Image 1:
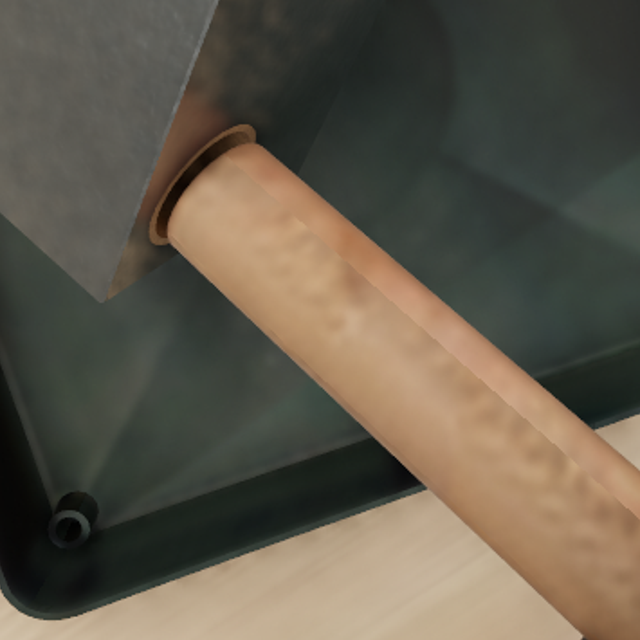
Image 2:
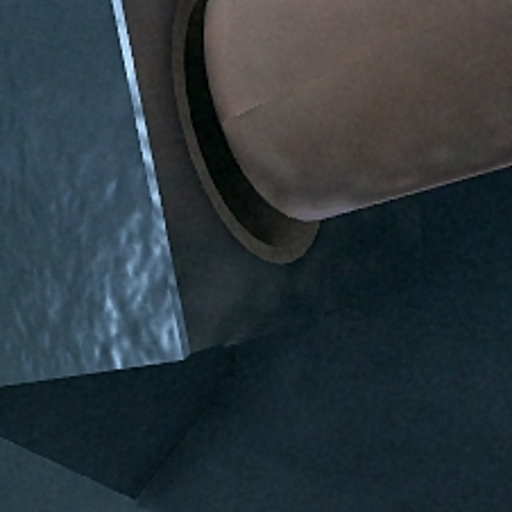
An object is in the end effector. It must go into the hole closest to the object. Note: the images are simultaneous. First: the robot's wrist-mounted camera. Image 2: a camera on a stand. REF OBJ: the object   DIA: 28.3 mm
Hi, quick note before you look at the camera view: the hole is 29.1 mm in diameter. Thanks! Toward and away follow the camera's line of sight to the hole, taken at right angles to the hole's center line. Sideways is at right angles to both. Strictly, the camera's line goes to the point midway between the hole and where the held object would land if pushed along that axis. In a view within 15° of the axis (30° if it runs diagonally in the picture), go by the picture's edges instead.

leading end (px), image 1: (214, 192)
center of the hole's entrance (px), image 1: (204, 185)
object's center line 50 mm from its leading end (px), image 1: (387, 348)
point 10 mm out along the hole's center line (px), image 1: (238, 212)
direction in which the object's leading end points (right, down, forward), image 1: [-0.75, -0.59, 0.30]
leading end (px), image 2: (280, 94)
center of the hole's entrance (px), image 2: (260, 120)
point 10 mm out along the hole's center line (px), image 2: (343, 87)
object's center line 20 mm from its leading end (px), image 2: (473, 6)
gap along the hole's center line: 4 mm
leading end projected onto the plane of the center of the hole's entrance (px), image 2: (252, 106)
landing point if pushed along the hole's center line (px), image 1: (202, 182)
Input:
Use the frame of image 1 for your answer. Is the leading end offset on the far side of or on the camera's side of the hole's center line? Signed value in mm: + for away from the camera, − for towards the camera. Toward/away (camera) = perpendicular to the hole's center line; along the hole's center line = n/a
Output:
-2
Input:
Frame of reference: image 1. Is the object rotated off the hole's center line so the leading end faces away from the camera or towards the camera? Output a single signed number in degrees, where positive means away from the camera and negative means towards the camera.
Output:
3
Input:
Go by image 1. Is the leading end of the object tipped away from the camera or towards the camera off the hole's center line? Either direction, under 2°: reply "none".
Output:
away
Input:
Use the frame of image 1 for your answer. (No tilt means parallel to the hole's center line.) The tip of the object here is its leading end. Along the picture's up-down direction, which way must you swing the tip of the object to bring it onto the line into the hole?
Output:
Downward
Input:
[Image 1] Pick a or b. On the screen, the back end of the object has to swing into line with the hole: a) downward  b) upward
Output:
b
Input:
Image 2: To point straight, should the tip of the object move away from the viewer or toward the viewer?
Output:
toward
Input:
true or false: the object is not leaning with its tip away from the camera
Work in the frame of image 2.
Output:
false
